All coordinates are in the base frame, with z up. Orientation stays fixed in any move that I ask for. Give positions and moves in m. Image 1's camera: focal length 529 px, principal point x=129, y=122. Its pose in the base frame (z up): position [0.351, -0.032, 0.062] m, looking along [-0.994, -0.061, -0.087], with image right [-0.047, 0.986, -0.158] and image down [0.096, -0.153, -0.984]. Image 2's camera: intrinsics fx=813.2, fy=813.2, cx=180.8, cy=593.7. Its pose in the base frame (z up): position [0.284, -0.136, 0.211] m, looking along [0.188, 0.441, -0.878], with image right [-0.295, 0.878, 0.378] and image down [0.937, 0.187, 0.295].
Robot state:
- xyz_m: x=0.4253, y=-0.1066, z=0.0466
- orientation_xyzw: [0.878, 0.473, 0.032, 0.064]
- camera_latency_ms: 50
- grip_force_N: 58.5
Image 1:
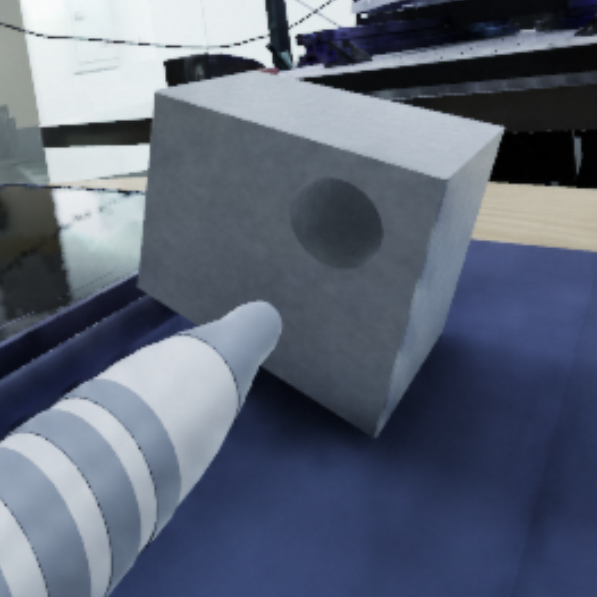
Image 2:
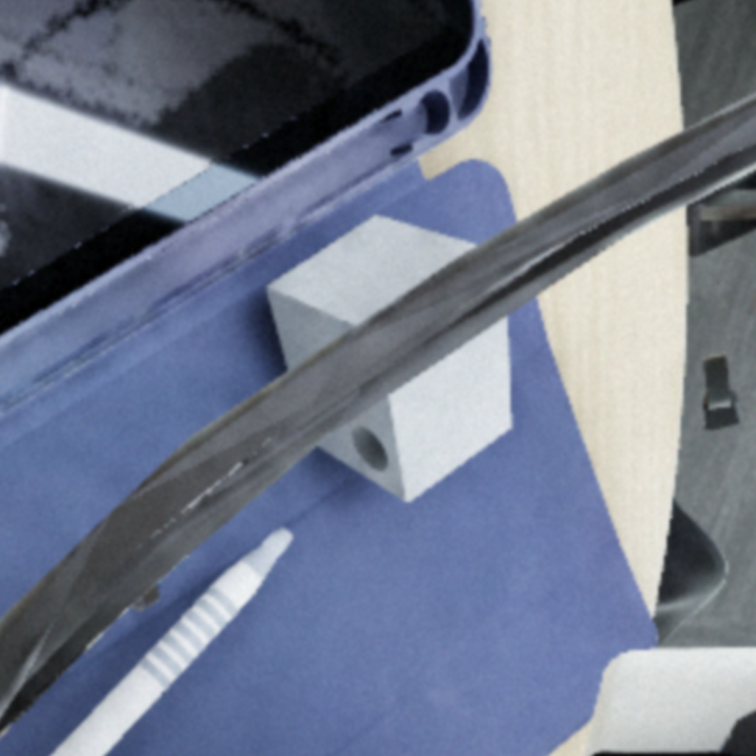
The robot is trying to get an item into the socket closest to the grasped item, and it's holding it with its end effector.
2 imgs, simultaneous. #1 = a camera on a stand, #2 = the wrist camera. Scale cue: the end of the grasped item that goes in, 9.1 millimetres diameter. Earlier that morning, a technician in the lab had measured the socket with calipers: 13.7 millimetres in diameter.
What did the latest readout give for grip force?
58.5 N

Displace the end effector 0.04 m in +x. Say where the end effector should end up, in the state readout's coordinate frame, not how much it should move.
x=0.4653, y=-0.1066, z=0.0466
